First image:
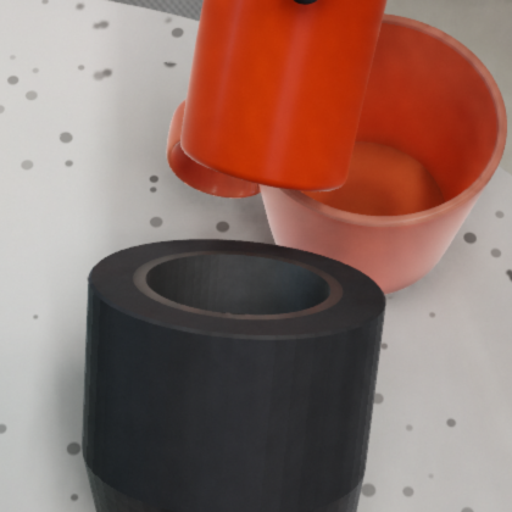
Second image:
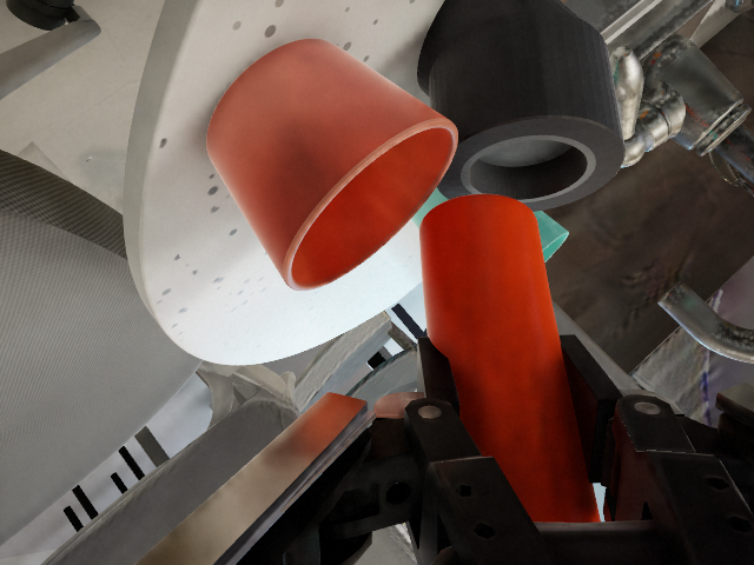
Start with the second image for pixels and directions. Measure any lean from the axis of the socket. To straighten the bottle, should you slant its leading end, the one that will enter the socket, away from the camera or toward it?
toward
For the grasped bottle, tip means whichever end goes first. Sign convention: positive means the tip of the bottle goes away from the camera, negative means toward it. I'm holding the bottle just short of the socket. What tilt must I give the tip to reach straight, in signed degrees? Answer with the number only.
-8
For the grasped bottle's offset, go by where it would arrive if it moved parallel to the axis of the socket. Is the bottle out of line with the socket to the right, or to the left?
left
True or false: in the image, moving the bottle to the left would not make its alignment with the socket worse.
False
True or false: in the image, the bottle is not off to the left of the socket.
False
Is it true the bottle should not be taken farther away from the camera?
No
